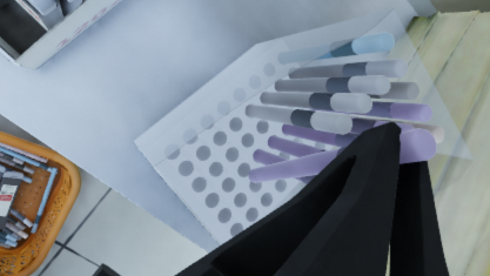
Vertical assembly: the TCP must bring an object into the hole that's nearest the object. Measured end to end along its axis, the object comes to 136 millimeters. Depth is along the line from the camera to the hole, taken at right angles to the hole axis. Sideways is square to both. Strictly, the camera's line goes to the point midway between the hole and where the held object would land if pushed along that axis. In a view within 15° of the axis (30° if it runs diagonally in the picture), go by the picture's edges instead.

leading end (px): (254, 175)
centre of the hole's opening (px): (244, 170)
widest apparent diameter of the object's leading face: 14 px
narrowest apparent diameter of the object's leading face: 13 px
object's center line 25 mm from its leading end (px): (269, 172)
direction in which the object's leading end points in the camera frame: [-0.35, 0.30, 0.89]
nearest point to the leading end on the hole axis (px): (254, 175)
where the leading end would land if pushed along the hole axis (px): (244, 170)
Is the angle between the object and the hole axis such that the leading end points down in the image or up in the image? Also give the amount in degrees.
down, 12.4 deg
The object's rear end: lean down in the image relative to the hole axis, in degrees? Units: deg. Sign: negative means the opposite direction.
-12.4
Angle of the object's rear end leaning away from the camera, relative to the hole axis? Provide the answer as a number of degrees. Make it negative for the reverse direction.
-12.2
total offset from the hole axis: 0 mm
